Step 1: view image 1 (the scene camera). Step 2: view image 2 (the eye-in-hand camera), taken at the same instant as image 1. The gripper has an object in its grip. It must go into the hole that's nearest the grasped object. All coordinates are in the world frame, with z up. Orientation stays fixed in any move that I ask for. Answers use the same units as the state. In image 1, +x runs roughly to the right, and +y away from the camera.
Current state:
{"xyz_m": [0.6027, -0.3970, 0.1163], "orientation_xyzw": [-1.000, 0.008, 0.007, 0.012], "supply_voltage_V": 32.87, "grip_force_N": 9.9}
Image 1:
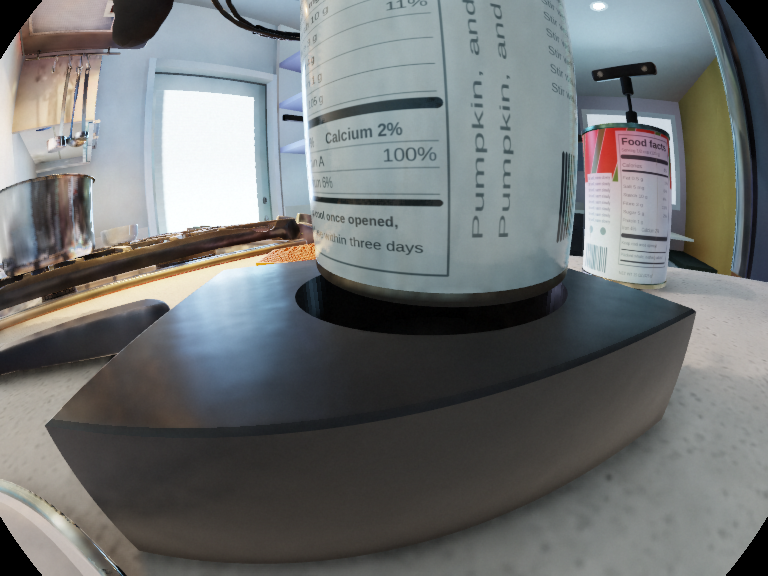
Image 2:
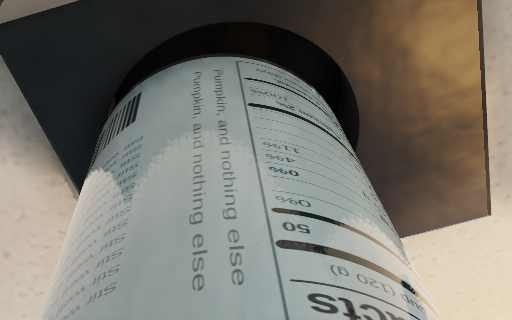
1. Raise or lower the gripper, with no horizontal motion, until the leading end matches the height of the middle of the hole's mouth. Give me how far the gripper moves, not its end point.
[0.0000, 0.0000, -0.0067]
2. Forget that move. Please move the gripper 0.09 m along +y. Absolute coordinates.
[0.6027, -0.3070, 0.1163]
